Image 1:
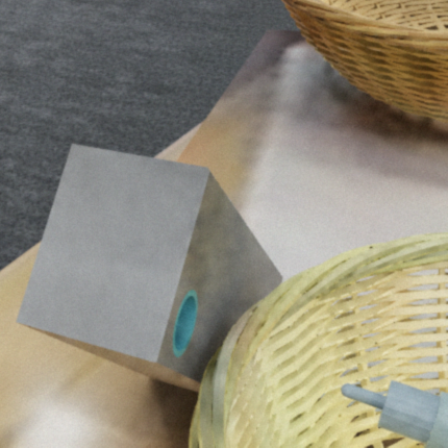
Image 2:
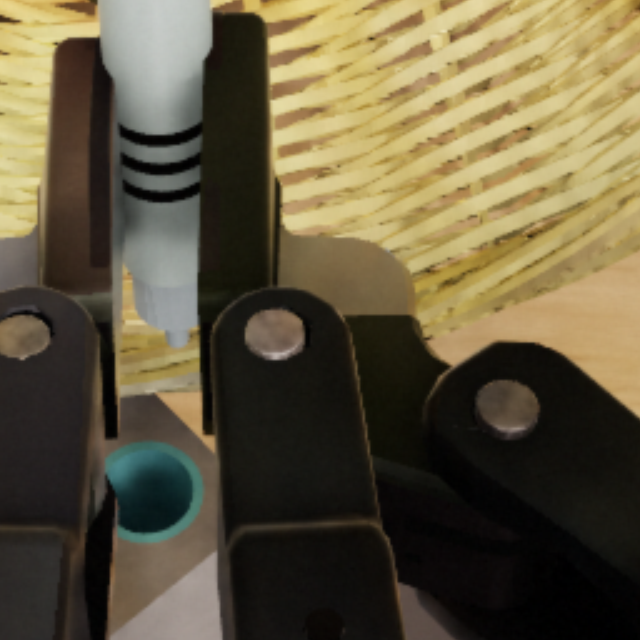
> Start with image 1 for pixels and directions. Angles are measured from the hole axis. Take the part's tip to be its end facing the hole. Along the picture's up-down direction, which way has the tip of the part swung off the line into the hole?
Upward

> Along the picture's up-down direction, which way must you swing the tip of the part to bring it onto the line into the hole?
Downward

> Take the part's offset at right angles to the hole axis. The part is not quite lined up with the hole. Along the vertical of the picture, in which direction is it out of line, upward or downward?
Downward

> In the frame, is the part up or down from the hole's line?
It's down from the line in the frame.

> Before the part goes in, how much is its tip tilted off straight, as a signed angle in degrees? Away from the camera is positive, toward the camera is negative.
-5°

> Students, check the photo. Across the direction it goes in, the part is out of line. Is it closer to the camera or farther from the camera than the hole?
Closer

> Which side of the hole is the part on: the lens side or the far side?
the lens side

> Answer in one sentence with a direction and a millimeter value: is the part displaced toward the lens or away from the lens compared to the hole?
It is displaced 3.0 mm toward the lens.
